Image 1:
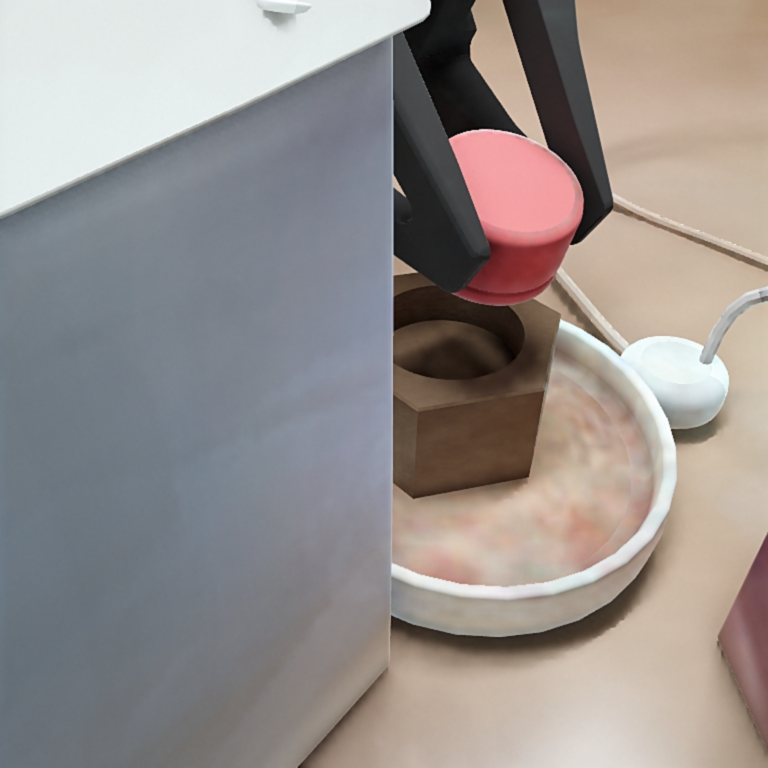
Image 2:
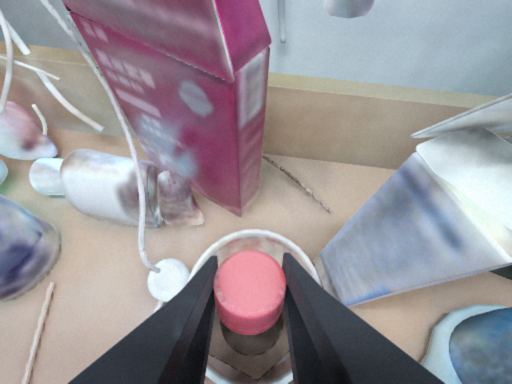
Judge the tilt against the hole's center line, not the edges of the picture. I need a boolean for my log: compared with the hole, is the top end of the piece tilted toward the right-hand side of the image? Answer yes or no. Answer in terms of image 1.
yes
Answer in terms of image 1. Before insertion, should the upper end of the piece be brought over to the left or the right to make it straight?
left
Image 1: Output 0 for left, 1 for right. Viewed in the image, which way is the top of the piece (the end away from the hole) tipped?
1
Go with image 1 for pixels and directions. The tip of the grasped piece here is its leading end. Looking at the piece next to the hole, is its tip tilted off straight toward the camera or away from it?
Its tip is tilted off away from the camera.
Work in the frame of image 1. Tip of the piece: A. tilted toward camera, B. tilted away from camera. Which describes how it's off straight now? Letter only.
B
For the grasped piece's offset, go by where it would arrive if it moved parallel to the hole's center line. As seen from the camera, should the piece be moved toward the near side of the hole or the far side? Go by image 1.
far
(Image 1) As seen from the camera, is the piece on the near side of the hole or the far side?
near
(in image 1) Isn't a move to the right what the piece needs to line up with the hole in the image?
No
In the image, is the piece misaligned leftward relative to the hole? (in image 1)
No
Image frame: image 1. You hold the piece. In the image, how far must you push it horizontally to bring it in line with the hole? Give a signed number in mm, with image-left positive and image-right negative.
+5.8 mm
